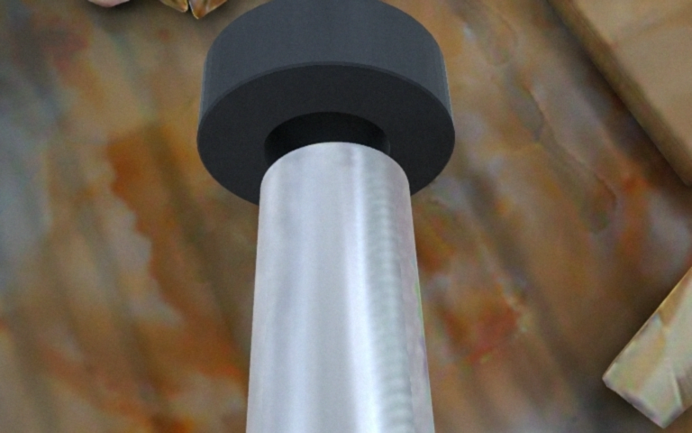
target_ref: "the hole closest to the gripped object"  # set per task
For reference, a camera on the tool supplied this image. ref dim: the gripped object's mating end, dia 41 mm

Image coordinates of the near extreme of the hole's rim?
(325, 111)
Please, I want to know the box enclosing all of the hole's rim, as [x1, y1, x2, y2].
[263, 111, 390, 186]
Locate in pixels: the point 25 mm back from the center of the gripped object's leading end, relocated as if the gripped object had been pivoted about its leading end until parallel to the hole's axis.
(337, 270)
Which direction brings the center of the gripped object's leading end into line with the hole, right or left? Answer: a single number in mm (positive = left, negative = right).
2
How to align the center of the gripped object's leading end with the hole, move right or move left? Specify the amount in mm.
2 mm left
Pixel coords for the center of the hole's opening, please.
(326, 152)
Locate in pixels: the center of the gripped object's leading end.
(334, 189)
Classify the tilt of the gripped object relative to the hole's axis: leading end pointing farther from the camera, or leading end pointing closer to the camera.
Farther
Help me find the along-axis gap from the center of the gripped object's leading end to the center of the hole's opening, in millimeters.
33
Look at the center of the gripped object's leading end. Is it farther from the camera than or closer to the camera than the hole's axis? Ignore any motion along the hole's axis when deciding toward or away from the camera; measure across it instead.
Closer
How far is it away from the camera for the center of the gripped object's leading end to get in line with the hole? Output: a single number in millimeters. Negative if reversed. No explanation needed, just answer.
28
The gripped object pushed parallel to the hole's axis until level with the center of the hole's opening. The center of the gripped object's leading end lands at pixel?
(332, 97)
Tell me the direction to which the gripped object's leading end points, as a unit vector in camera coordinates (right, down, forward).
[-0.03, -0.81, 0.59]
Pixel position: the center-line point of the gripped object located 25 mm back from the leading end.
(336, 266)
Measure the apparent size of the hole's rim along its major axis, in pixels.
127
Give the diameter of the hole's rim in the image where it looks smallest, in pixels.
75
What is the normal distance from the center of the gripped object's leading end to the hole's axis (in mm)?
28
